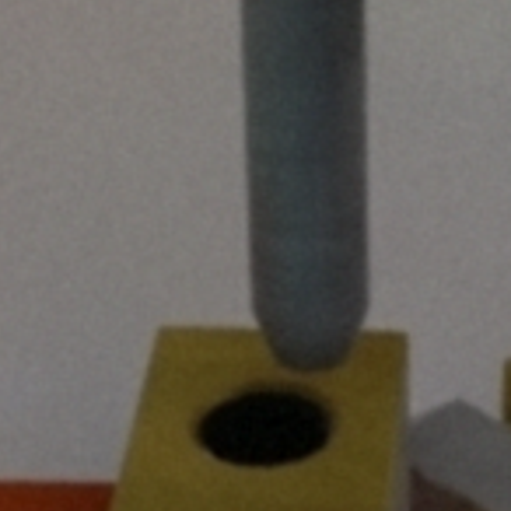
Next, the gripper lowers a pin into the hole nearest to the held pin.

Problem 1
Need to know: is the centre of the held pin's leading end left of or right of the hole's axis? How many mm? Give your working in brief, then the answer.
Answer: Leading end at [311, 360], hole at [266, 423]
Gap along the axis ≈ 3.2 mm
Pushed straight in, it lands at [314, 399]
Its miss has a component of 49.7 px right
Scale that way ≈ 14.72 px/mm
Offset = 49.7 / 14.72 = 3.4 mm
Answer: Right, 3.4 mm
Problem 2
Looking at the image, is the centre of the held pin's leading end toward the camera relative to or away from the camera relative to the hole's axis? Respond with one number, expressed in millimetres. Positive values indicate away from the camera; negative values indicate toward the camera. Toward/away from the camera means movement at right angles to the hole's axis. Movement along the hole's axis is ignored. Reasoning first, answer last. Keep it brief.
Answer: Leading end at [311, 360], hole at [266, 423]
Gap along the axis ≈ 3.2 mm
Pushed straight in, it lands at [314, 399]
Its miss has a component of 21.5 px away from the camera
Scale that way ≈ 8.4 px/mm
Offset = 21.5 / 8.4 = 2.6 mm
Answer: 2.6
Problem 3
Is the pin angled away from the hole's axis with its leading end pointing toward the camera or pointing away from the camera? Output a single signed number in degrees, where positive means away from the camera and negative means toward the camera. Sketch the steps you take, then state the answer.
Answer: If it were straight, the pin would be seen about 56° from end-on
It's seen about 67° from end-on
Its back end leans 67 - 56 = 11° away from the camera, so its leading end points toward the camera
Answer: -11
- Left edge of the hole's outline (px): [199, 428]
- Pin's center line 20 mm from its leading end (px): [304, 76]
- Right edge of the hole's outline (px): [332, 419]
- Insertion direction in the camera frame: [0.01, 0.83, 0.56]
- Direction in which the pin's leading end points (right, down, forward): [-0.01, 0.92, 0.39]
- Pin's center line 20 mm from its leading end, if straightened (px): [295, 99]
